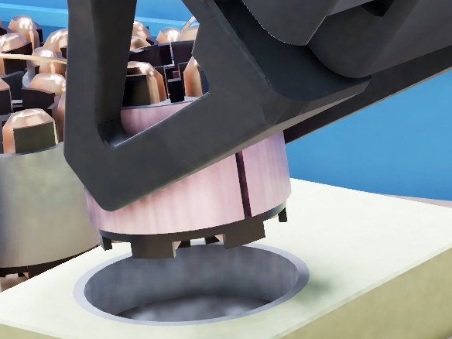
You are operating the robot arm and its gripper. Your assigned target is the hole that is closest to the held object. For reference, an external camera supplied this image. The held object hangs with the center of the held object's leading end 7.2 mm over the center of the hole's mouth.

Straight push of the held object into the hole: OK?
Not yet. Swing the held object's rear end 4° right and 5° toward the camera, pivoting on its lower end. Shift the held object 1 mm left and 7 mm toward the camera. Then guide it straight in.

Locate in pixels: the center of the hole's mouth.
(191, 281)

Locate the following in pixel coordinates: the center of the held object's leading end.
(194, 230)

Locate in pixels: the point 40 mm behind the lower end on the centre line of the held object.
(162, 18)

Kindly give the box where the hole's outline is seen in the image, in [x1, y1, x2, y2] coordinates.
[84, 244, 298, 321]

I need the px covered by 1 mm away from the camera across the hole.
1.9

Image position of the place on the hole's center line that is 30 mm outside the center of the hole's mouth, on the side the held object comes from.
(177, 125)

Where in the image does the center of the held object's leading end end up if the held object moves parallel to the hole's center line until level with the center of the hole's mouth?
(197, 267)

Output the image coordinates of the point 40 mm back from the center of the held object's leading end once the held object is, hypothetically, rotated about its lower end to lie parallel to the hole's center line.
(176, 21)
